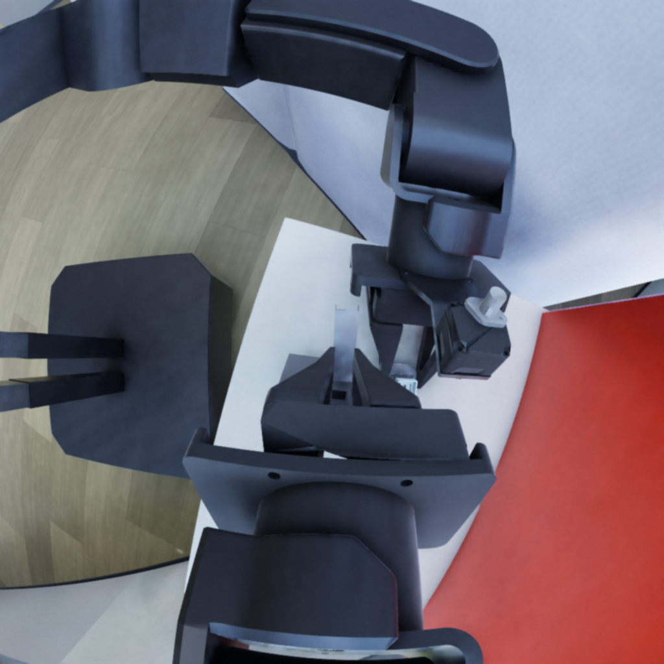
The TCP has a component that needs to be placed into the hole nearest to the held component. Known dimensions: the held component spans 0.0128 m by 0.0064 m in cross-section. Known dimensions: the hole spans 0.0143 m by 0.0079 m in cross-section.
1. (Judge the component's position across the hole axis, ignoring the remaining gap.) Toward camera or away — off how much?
13.5 mm away from the camera.

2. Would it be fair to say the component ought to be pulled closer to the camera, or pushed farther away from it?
pulled

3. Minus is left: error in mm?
3.6 mm

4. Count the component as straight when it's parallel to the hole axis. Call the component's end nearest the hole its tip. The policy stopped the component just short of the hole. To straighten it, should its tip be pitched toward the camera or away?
Its tip should be pitched toward the camera.

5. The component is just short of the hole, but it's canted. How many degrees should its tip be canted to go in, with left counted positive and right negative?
+3°

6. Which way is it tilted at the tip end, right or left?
right

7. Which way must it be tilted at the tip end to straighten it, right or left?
left
